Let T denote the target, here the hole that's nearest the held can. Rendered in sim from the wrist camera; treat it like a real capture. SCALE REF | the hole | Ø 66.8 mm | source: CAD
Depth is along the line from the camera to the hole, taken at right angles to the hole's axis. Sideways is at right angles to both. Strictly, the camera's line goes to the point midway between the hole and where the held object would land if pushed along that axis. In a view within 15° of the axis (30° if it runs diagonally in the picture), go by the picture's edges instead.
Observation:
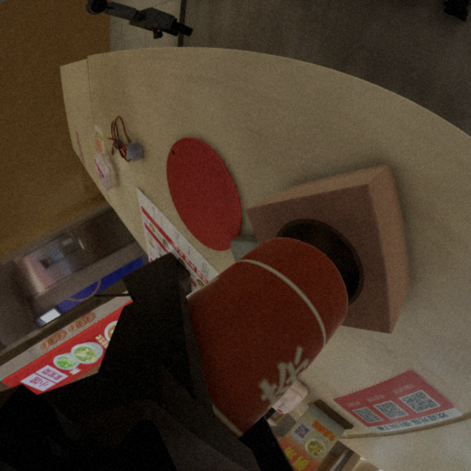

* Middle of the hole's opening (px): [315, 267]
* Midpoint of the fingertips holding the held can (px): [196, 360]
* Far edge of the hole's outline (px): [294, 288]
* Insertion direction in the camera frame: [0.72, -0.43, 0.55]
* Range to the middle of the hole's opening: 16.9 cm
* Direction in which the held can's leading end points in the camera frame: [0.72, -0.48, 0.51]
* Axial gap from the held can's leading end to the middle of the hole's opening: 22.6 mm
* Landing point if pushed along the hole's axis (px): [324, 258]
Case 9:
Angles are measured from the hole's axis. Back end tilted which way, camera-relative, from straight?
Away from the camera.
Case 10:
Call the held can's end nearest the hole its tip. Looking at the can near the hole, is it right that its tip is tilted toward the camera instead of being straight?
Yes
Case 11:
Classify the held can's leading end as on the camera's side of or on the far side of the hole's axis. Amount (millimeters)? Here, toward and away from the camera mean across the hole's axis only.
Camera's side, 12.2 mm
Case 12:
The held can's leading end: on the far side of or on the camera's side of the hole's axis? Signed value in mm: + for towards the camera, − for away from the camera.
+12.2
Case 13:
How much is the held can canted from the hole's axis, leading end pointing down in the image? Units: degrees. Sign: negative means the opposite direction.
-1
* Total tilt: 4°
